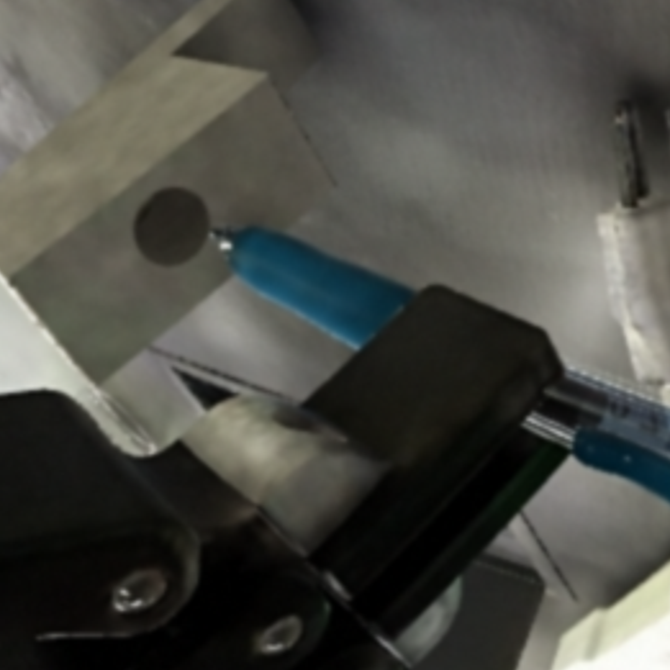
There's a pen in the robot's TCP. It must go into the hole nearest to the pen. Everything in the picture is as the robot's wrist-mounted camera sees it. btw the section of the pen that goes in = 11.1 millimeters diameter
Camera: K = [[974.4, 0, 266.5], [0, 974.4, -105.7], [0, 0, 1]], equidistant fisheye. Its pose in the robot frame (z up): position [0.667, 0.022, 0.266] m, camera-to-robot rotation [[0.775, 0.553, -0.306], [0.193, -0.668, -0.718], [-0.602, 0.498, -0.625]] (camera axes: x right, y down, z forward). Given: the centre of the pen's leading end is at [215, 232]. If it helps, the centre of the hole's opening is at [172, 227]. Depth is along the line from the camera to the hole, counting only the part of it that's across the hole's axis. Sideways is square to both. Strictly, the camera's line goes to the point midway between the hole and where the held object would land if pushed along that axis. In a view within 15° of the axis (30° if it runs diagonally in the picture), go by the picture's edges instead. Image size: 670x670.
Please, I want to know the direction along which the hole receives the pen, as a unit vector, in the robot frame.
[-0.60, -0.77, -0.22]
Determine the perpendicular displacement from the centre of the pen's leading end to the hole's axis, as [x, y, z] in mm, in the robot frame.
[-3.7, 1.6, 4.7]
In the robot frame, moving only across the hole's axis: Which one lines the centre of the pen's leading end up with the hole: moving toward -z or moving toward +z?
+z
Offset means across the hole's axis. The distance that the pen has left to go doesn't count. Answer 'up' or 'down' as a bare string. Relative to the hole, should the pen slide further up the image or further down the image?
down
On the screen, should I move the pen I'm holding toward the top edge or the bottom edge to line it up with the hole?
bottom
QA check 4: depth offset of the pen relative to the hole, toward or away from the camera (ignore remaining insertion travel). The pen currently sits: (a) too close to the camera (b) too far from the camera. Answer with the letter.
b
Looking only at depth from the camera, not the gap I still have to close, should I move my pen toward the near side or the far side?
Toward the near side.
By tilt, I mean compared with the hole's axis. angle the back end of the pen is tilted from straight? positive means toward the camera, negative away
-5.4°
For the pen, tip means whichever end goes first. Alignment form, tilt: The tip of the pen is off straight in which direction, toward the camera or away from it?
The tip is off straight by 5.4° toward the camera.
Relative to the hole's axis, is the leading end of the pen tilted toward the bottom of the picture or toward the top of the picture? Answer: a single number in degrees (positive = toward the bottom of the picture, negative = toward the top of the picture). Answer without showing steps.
-0.5
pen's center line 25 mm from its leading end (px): [295, 274]
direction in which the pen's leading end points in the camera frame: [-0.55, 0.01, 0.84]
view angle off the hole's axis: 27.2 deg
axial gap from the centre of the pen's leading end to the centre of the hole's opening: 5.2 mm
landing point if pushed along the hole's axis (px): [203, 226]
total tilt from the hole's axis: 5.4 deg
